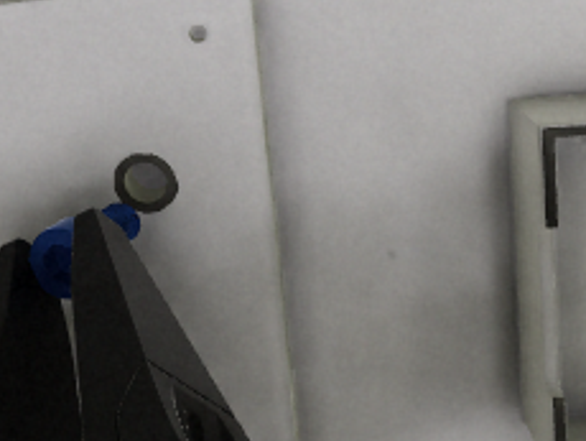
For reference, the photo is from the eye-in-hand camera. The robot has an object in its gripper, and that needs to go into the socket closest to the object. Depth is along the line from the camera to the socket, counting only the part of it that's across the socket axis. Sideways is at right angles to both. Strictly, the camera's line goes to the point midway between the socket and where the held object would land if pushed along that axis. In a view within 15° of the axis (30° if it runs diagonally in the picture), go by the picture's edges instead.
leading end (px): (121, 221)
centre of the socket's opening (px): (145, 183)
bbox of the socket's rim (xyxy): [123, 162, 167, 204]
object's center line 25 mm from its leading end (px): (68, 259)
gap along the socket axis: 2.0 mm
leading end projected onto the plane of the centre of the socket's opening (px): (123, 218)
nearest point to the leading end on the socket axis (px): (143, 186)
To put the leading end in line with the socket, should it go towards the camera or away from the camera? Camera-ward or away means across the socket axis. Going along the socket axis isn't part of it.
towards
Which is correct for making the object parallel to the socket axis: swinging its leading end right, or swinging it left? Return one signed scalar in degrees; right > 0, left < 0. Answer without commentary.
-12
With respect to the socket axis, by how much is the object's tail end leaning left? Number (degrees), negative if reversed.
+12
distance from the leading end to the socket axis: 8.9 mm
